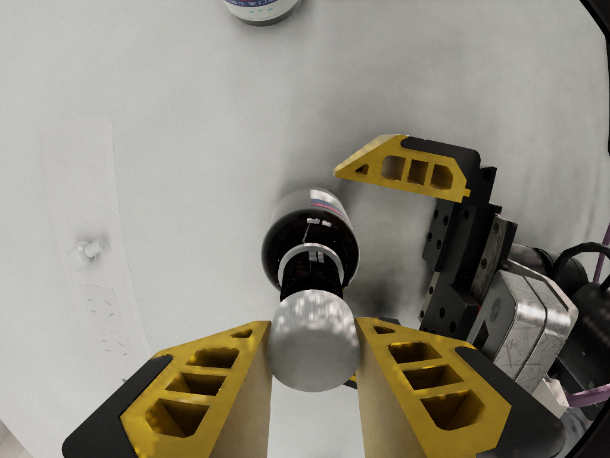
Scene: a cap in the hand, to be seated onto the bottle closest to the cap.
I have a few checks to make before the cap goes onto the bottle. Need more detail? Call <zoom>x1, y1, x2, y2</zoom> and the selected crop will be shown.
<zoom>260, 250, 400, 390</zoom>
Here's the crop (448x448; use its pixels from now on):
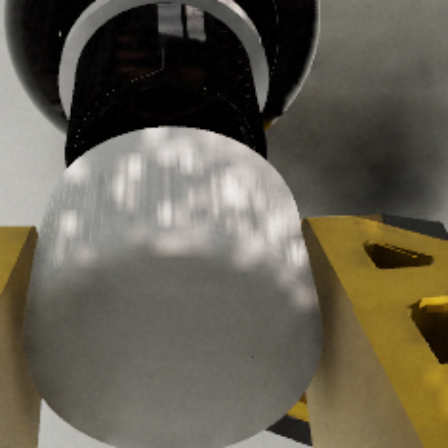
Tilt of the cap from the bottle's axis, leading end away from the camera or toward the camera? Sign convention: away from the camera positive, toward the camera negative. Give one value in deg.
3.4
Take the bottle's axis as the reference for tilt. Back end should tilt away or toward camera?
away
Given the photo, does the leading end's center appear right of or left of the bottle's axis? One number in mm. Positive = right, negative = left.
0.2
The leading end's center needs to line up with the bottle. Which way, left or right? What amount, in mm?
0.2 mm left
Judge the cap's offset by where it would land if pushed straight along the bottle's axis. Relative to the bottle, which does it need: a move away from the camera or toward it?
toward
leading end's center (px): (170, 239)
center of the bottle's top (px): (166, 157)
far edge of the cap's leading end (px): (172, 338)
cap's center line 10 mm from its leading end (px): (171, 296)
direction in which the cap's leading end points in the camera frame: [0.01, -0.27, 0.96]
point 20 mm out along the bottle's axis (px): (169, 266)
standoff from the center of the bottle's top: 12.1 mm
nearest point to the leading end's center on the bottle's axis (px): (167, 219)
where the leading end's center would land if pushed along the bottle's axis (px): (168, 177)
